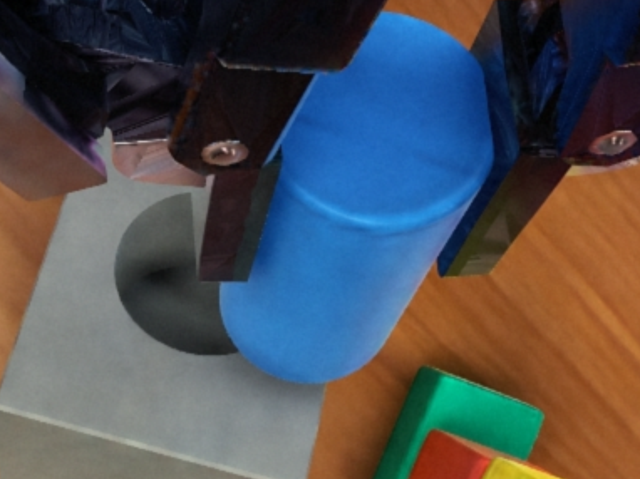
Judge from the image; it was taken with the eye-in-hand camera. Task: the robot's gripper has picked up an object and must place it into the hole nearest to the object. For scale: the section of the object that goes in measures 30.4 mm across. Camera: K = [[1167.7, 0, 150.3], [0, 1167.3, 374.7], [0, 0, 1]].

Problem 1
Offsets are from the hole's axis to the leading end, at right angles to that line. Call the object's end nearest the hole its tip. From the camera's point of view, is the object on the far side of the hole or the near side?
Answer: The near side
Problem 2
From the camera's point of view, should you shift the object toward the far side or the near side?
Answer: The far side
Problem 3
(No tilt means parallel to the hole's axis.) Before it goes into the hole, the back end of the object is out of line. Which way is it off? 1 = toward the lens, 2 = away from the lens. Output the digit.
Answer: 1
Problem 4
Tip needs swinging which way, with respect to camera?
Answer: Toward the camera.
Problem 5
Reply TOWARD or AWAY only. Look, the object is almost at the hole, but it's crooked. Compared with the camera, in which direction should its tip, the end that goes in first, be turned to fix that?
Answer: TOWARD
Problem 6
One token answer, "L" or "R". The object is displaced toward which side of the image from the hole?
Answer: R
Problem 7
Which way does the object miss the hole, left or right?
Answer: right
